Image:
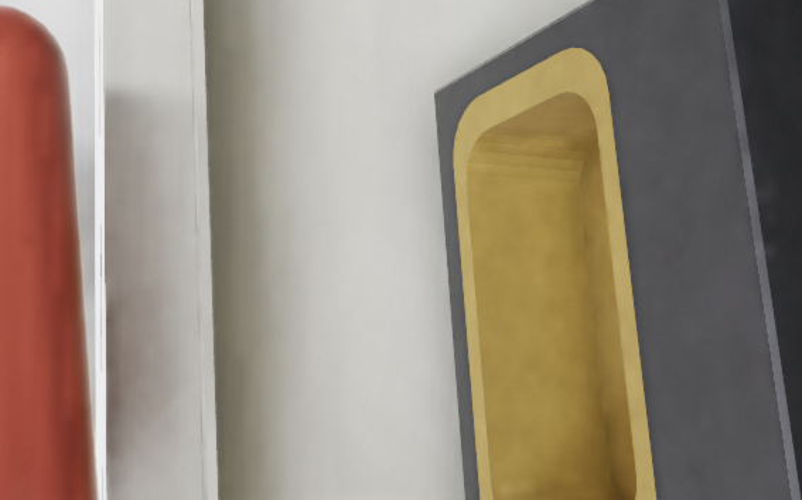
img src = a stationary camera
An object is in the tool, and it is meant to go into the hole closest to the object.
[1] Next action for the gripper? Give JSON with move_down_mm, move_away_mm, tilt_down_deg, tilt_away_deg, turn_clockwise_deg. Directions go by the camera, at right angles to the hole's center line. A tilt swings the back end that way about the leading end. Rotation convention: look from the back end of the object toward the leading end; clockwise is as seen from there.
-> {"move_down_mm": 1.2, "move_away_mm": 5.2, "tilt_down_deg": -4, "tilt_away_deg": 1, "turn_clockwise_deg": 0}
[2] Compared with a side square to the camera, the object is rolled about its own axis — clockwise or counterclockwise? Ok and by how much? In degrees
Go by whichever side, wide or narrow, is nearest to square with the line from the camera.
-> counterclockwise, 8°
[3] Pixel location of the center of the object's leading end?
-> (58, 309)
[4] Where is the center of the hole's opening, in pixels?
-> (541, 313)
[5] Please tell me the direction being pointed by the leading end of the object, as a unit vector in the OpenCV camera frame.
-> [0.79, 0.01, 0.61]
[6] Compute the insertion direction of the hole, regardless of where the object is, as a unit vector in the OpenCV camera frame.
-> [0.80, 0.07, 0.59]
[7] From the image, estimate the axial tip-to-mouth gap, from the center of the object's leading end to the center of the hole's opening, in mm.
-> 73 mm
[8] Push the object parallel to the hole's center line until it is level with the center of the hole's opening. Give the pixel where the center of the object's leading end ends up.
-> (561, 306)
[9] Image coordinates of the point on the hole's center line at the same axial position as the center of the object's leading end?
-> (46, 319)
